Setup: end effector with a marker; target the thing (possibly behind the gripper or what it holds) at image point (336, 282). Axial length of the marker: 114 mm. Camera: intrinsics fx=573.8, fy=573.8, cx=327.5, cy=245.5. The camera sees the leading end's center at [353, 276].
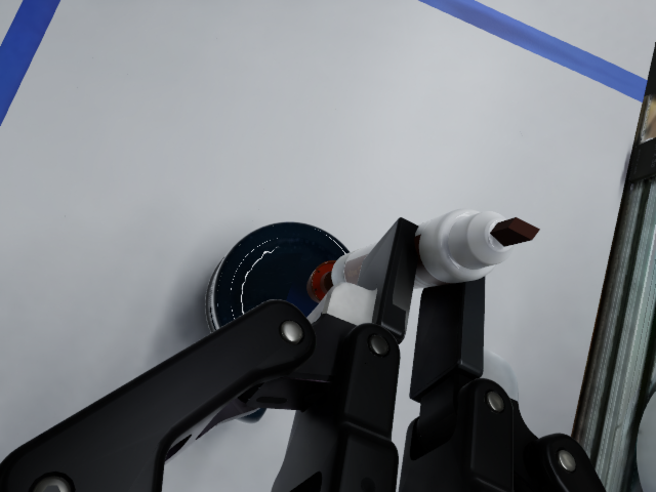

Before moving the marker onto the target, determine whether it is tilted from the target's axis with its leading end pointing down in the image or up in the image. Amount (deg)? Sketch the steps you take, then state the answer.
Leading end at [353, 276]
50 mm back along its center line: [402, 262]
If it were straight, that would be at [394, 261]
The difference has a component of 0.9 px down in the image
At about 3.27 px/mm, that's 0.9 / 3.27 = 0.3 mm
Its tail end leans asin(0.3 / 50) = 0° that way
=> 0°
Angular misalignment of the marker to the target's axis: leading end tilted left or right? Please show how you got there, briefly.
Leading end at [353, 276]
50 mm back along its center line: [402, 262]
If it were straight, that would be at [394, 261]
The difference has a component of 9.0 px right
At about 3.15 px/mm, that's 9.0 / 3.15 = 2.9 mm
Its tail end leans asin(2.9 / 50) = 3° that way, so its leading end points left
=> Left
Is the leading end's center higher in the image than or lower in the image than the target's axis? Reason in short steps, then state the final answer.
Leading end at [353, 276], target at [336, 282]
Gap along the axis ≈ 10.4 mm
Pushed straight on, it lands at [347, 278]
Its miss has a component of 4.0 px up in the image
Scale that way ≈ 2.47 px/mm
Offset = 4.0 / 2.47 = 1.6 mm
=> Higher
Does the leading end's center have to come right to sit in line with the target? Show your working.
Leading end at [353, 276], target at [336, 282]
Gap along the axis ≈ 10.4 mm
Pushed straight on, it lands at [347, 278]
Its miss has a component of 10.5 px right
Scale that way ≈ 2.41 px/mm
Offset = 10.5 / 2.41 = 4.4 mm
=> No
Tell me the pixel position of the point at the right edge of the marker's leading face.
[375, 276]
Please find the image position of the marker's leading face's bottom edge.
[353, 299]
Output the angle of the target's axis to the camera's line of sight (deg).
13
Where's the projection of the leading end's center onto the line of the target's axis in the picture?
[342, 280]
